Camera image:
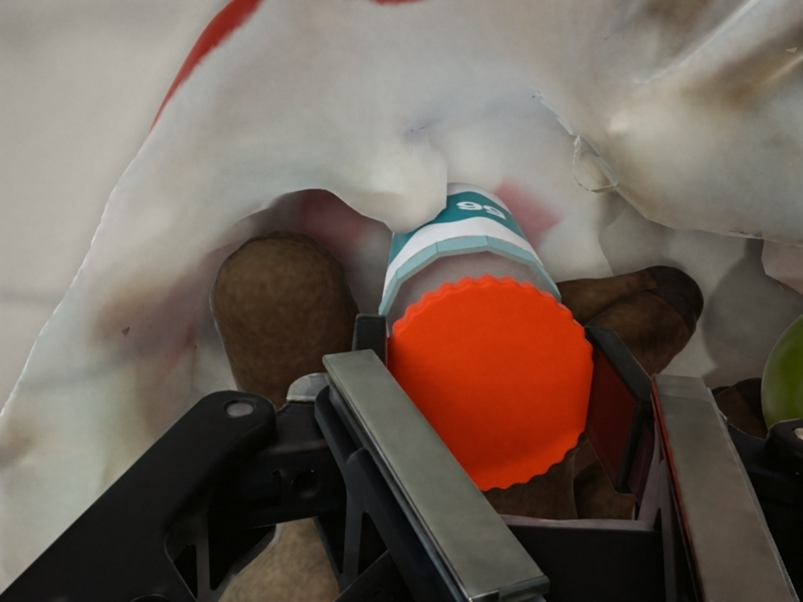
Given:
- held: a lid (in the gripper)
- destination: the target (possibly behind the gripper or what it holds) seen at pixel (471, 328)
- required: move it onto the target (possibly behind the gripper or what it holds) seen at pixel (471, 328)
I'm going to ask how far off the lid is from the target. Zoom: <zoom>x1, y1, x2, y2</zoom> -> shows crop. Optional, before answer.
<zoom>200, 110, 630, 540</zoom>
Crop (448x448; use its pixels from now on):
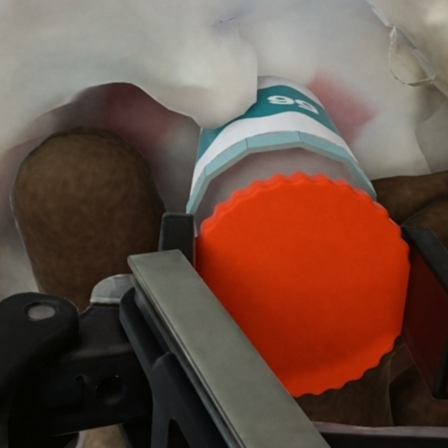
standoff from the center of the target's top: 9.6 mm
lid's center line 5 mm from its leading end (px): (298, 287)
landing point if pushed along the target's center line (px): (290, 256)
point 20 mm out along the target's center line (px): (292, 278)
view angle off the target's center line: 33 degrees

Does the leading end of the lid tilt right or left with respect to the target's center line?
left

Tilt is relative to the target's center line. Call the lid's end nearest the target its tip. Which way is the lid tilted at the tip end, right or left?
Left
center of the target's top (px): (282, 228)

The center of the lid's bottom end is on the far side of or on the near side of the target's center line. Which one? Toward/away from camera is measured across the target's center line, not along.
far side

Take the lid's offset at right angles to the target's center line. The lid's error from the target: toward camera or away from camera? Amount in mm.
Away from camera, 8.6 mm.
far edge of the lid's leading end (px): (317, 379)

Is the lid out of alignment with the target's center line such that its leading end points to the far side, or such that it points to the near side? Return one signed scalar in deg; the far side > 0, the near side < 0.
16

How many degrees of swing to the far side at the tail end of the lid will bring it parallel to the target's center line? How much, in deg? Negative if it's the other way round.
16
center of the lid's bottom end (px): (295, 280)
